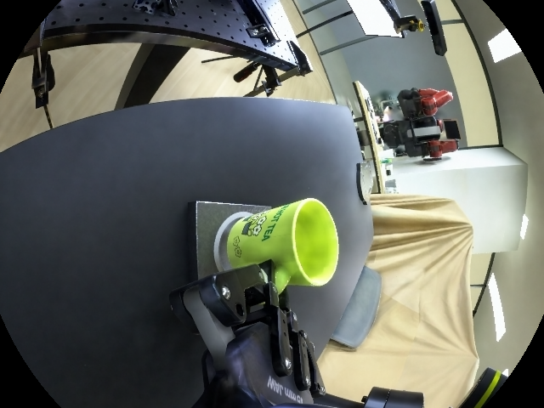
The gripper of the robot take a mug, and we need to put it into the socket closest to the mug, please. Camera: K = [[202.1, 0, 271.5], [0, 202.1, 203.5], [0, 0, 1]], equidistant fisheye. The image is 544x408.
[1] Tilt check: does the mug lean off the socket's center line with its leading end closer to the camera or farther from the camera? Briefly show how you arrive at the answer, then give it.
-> Leading end at x=253, y=249
50 mm back along its center line: x=284, y=245
If it were straight, that would be at x=285, y=252
The difference has a component of 2.0 px closer to the camera
At about 0.53 px/mm, that's 2.0 / 0.53 = 3.8 mm
Its tail end leans asin(3.8 / 50) = 4° that way, so its leading end points farther from the camera
=> farther
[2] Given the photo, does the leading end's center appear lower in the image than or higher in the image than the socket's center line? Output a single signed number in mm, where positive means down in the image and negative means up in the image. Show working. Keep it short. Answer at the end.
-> Leading end at x=253, y=249, socket at x=244, y=248
Gap along the axis ≈ 18.1 mm
Pushed straight in, it lands at x=244, y=247
Its miss has a component of 0.7 px up in the image
Scale that way ≈ 0.75 px/mm
Offset = 0.7 / 0.75 = 0.9 mm
=> -0.9
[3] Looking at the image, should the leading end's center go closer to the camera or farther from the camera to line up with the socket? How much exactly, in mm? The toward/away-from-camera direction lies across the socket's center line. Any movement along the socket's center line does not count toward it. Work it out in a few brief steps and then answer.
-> Leading end at x=253, y=249, socket at x=244, y=248
Gap along the axis ≈ 18.1 mm
Pushed straight in, it lands at x=244, y=247
Its miss has a component of 0.6 px closer to the camera
Scale that way ≈ 0.55 px/mm
Offset = 0.6 / 0.55 = 1.1 mm
=> farther, 1.1 mm
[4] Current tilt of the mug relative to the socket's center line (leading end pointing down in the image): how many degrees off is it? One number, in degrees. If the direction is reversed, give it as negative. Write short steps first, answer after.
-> Leading end at x=253, y=249
50 mm back along its center line: x=284, y=245
If it were straight, that would be at x=285, y=252
The difference has a component of 6.7 px up in the image
At about 0.9 px/mm, that's 6.7 / 0.9 = 7.4 mm
Its tail end leans asin(7.4 / 50) = 9° that way, so its leading end points down in the image
=> 9
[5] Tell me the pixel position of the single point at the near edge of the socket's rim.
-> x=219, y=244
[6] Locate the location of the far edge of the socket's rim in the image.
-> x=265, y=251
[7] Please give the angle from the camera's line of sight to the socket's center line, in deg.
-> 43°
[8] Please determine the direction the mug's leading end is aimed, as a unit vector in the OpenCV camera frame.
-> [-0.73, 0.22, 0.65]
